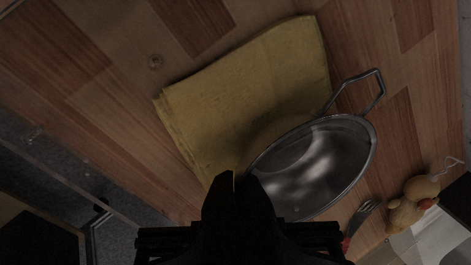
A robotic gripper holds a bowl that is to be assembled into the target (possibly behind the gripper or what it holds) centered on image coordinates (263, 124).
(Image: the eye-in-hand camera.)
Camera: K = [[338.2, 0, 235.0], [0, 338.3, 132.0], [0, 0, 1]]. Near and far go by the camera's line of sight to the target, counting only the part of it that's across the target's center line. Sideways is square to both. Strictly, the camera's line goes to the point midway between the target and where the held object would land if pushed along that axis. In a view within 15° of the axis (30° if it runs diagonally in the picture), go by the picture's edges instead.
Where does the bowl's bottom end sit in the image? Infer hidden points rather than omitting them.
(282, 147)

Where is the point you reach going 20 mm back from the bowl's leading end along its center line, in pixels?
(298, 168)

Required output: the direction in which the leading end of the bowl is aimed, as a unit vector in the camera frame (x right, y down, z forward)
[-0.39, -0.63, 0.67]

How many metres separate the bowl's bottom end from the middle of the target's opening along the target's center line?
0.0053 m

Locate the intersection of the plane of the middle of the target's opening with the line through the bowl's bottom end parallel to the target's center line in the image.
(278, 143)

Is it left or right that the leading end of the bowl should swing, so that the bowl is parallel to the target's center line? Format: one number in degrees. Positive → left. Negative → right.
5

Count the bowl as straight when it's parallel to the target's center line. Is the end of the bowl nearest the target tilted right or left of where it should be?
right

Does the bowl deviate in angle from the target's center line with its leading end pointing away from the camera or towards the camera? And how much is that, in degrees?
towards, 7°

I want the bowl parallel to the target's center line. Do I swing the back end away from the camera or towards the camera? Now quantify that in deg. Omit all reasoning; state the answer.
towards, 7°

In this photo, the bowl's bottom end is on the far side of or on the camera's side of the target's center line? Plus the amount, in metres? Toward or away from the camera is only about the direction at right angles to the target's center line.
far side, 0.0217 m

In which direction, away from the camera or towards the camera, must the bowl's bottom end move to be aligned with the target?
towards

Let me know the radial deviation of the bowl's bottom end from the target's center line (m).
0.0217 m
